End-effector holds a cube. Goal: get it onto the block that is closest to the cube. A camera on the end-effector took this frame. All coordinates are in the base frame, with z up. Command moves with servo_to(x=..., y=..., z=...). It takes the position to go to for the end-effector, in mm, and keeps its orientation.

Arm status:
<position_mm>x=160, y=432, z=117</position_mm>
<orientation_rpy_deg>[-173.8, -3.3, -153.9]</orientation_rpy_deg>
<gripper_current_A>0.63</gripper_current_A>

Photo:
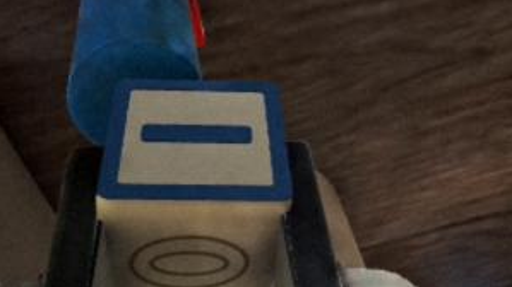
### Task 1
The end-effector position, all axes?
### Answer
x=160, y=432, z=117

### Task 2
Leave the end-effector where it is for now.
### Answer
servo_to(x=160, y=432, z=117)

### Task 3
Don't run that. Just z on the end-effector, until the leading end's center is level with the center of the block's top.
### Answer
servo_to(x=160, y=432, z=102)
